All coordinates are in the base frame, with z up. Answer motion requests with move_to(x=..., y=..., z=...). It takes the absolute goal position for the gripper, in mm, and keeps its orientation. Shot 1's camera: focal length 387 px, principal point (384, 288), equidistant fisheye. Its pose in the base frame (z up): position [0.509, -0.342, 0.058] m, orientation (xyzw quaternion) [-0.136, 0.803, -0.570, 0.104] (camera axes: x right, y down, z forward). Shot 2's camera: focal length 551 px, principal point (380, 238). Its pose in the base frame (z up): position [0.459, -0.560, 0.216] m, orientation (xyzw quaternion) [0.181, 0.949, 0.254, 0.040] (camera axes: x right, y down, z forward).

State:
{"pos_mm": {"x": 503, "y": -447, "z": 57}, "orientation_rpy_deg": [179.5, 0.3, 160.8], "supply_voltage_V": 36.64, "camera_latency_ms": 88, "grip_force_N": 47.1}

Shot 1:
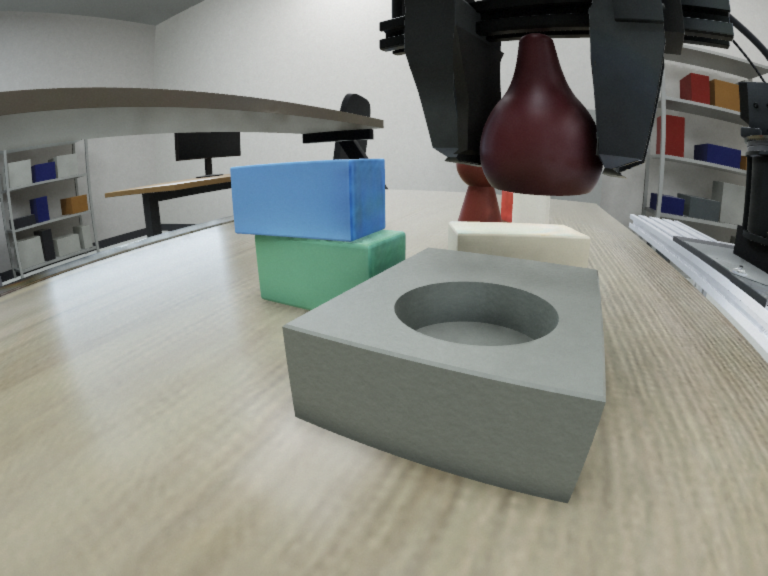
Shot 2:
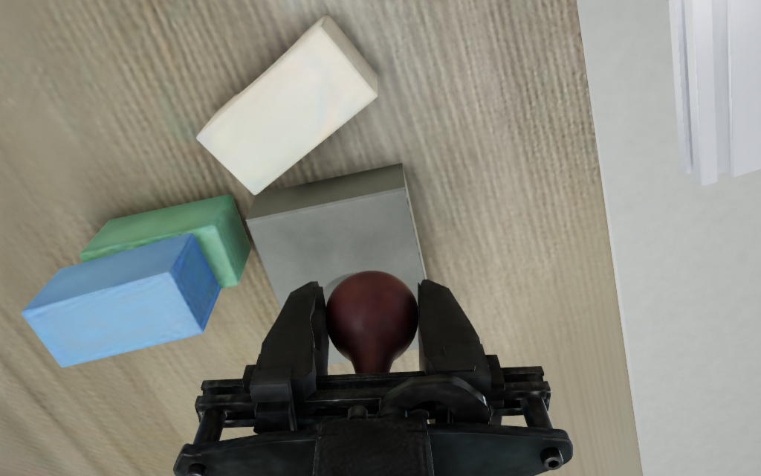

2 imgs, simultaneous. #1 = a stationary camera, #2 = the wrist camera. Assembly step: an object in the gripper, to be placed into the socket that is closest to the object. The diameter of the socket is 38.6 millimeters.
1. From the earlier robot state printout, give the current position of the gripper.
{"x": 503, "y": -447, "z": 57}

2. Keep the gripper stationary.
move_to(x=503, y=-447, z=57)
